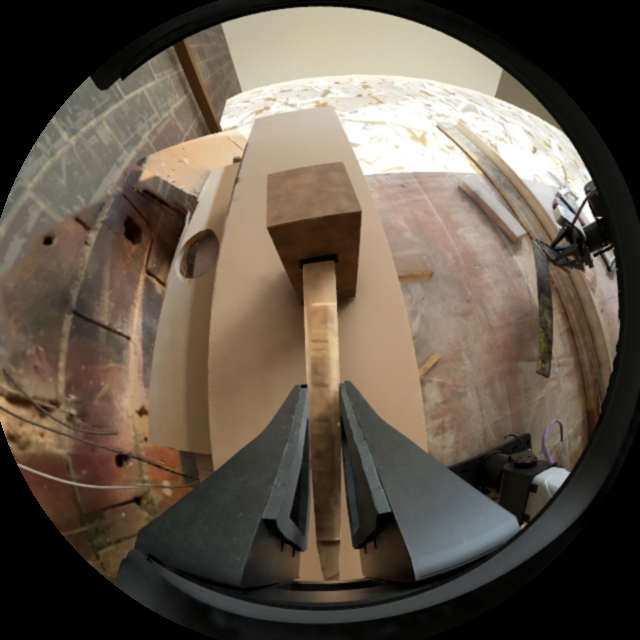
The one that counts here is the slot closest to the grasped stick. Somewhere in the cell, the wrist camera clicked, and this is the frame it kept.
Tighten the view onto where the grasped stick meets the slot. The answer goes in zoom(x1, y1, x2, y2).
zoom(250, 220, 400, 370)
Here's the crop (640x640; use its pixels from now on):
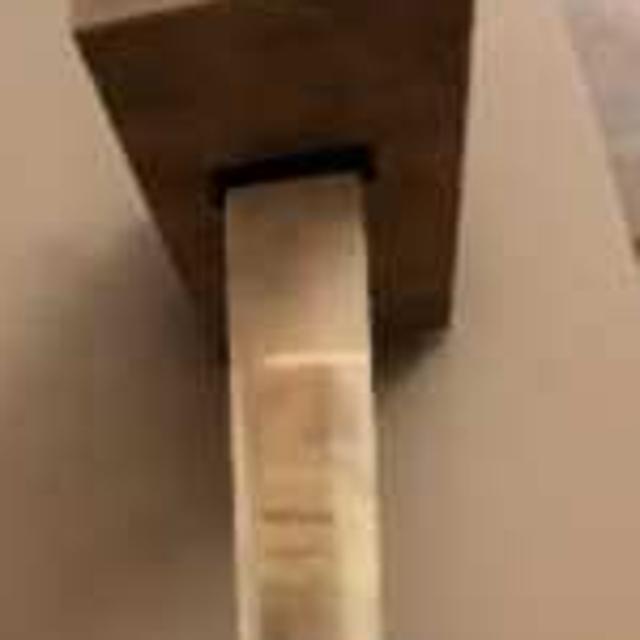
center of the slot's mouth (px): (292, 176)
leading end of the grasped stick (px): (296, 182)
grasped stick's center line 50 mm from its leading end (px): (318, 589)
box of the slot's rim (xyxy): [201, 141, 377, 209]
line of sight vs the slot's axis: 55°
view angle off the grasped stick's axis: 56°
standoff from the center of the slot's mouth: 2 mm
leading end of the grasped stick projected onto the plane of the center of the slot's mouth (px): (294, 167)
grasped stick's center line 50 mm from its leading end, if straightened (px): (360, 584)
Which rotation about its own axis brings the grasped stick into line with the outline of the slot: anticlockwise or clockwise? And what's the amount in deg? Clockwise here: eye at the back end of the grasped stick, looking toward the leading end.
anticlockwise, 3°
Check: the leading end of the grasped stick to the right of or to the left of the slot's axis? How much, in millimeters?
0 mm
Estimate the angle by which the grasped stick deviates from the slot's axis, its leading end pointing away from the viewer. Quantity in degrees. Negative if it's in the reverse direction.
0
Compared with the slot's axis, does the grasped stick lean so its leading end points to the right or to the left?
right
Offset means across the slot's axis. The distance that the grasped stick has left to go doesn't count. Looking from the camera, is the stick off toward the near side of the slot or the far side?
Near side
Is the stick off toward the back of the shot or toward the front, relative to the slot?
Toward the front
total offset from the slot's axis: 2 mm
